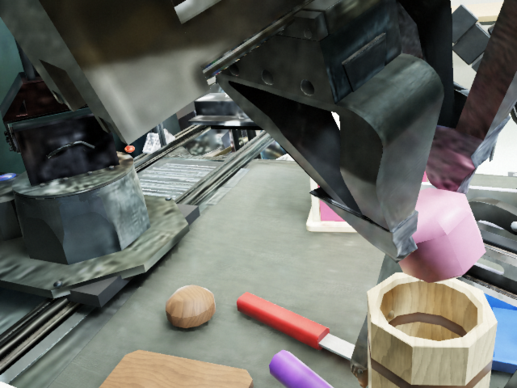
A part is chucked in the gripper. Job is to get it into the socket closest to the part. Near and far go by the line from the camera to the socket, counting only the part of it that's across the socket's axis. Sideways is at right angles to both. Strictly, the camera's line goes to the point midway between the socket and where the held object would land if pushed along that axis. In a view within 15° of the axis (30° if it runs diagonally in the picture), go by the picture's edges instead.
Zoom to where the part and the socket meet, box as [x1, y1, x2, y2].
[317, 160, 517, 360]
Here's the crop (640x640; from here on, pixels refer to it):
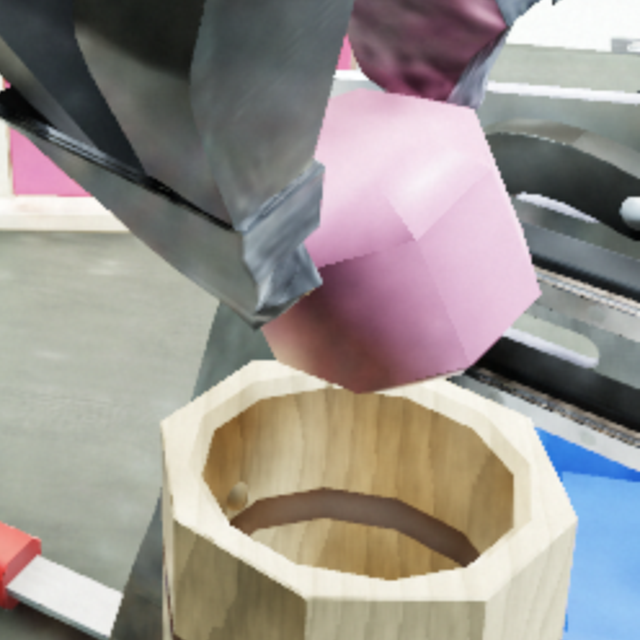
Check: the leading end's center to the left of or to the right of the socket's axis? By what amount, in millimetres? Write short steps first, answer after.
Leading end at (413, 328), socket at (357, 467)
Gap along the axis ≈ 18.4 mm
Pushed straight in, it lands at (404, 466)
Its miss has a component of 47.0 px right
Scale that way ≈ 9.49 px/mm
Offset = 47.0 / 9.49 = 5.0 mm
So: 5.0 mm right
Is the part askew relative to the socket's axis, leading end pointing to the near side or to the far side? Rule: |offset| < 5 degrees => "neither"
Far side
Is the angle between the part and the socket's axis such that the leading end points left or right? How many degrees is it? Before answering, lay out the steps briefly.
Leading end at (413, 328)
20 mm back along its center line: (348, 182)
If it were straight, that would be at (423, 162)
The difference has a component of 74.1 px left
At about 10.39 px/mm, that's 74.1 / 10.39 = 7.1 mm
Its upper end leans asin(7.1 / 20) = 21° that way, so its leading end points right
So: 21 degrees right
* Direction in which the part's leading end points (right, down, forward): [0.48, 0.80, 0.37]
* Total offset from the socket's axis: 5.1 mm
